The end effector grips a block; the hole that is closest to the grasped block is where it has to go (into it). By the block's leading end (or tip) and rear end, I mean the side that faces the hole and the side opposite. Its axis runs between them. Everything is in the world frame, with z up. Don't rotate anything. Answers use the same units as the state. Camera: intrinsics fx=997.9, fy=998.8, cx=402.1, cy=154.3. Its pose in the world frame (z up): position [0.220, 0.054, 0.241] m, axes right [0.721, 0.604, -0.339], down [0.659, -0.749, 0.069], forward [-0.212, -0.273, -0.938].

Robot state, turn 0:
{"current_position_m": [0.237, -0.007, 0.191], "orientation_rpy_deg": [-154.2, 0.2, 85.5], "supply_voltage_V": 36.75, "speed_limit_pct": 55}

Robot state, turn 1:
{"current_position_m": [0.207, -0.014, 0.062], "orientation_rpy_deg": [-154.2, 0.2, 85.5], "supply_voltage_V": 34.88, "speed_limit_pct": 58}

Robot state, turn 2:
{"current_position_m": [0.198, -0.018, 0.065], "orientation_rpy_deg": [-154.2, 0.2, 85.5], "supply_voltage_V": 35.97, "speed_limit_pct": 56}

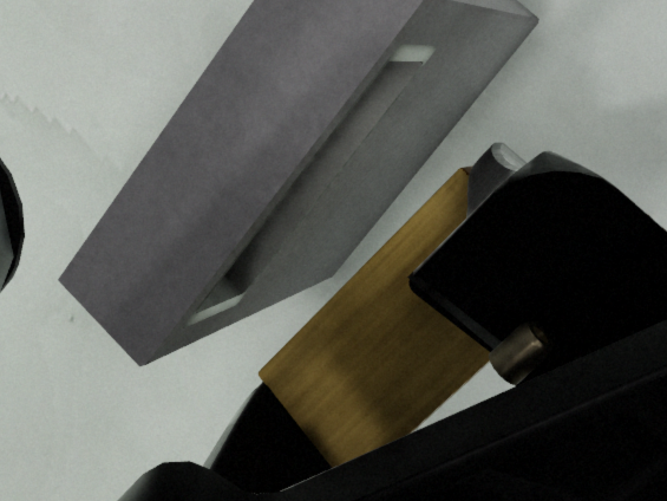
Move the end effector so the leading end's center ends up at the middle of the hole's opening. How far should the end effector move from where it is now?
[-0.018, 0.005, 0.003]
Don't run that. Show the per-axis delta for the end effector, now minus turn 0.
[-0.039, -0.011, -0.126]
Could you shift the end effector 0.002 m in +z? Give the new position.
[0.198, -0.018, 0.067]
